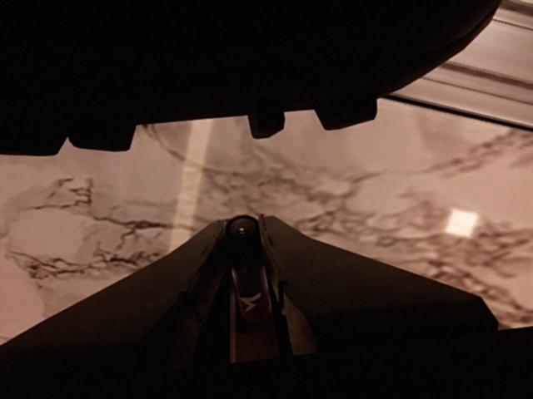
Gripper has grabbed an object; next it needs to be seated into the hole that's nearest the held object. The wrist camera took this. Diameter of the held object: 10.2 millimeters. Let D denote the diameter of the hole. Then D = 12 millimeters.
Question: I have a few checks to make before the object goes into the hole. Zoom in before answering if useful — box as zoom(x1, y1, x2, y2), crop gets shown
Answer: zoom(180, 230, 310, 360)
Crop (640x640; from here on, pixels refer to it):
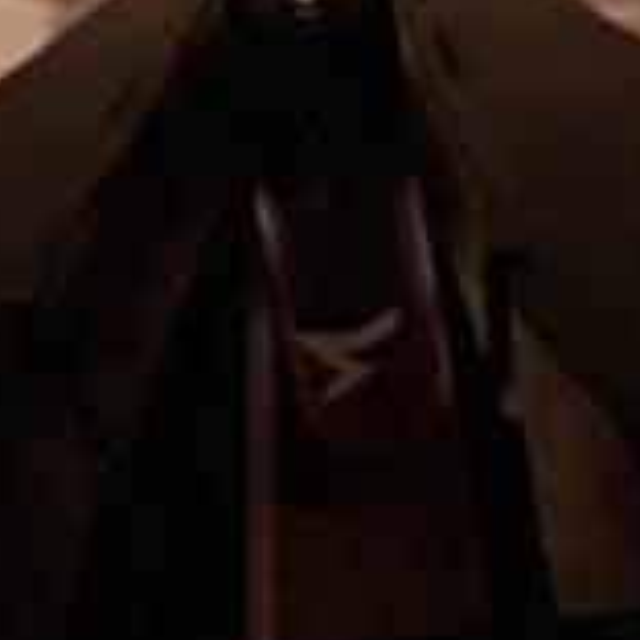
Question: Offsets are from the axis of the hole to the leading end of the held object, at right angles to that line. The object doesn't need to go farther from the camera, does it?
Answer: No, it doesn't.
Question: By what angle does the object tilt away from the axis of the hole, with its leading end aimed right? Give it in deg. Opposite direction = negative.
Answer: -1
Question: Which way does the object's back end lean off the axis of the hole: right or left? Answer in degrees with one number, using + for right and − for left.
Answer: 1
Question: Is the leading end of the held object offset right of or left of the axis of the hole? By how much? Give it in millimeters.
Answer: 3.6 mm right
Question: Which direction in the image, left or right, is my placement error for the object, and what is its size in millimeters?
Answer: Right, 3.6 mm
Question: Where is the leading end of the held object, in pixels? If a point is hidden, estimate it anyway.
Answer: (376, 398)
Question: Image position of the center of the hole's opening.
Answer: (330, 431)
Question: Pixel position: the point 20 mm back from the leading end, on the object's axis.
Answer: (348, 231)
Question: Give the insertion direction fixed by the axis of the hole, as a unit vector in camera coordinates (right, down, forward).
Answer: [0.09, 0.72, 0.69]
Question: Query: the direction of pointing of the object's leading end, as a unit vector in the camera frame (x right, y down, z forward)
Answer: [0.07, 0.71, 0.70]
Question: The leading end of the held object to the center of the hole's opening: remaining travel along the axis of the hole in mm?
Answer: 0.1 mm
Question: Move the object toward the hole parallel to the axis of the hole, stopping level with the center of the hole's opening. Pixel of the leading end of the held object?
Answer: (376, 399)
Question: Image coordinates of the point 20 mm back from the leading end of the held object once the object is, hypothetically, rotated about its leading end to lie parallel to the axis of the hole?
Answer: (342, 230)
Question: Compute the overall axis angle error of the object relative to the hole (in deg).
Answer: 1
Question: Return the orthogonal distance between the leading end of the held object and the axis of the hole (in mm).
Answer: 3.9
